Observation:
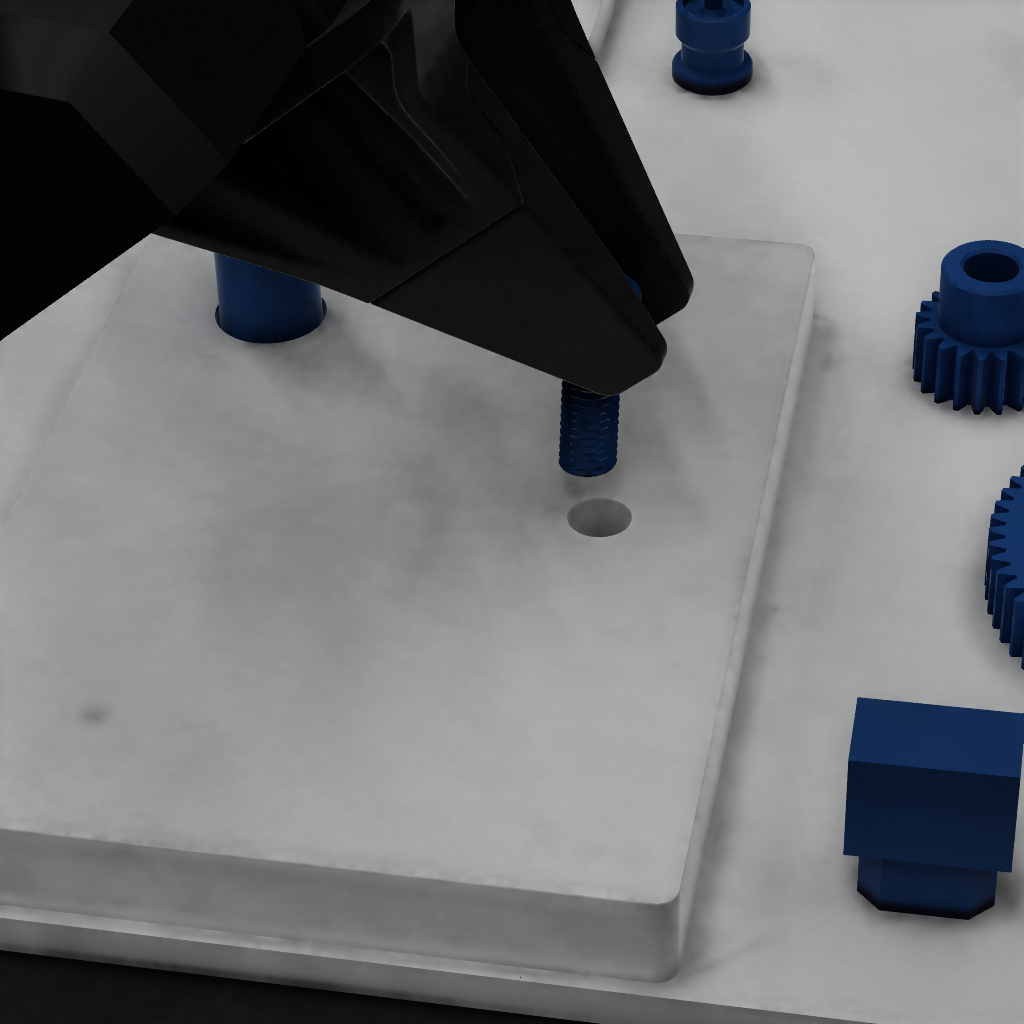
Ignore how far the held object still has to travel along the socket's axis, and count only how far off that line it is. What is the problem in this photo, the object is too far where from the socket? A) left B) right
A

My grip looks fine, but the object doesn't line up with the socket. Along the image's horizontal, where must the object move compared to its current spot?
To the right of it.

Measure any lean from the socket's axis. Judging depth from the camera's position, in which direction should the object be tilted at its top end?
Toward the camera's position

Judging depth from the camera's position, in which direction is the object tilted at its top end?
Away from the camera's position

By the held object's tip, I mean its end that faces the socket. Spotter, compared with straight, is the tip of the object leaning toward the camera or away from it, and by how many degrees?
Toward the camera, 3°

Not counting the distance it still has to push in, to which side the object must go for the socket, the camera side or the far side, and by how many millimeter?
To the camera side, 3.4 mm.

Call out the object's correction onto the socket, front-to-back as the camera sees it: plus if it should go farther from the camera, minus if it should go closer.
-3.4 mm

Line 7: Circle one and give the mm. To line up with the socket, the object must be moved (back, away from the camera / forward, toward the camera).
Forward, toward the camera, 3.4 mm

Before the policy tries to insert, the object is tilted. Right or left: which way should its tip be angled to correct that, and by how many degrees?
Right, 3 degrees

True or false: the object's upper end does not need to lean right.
true
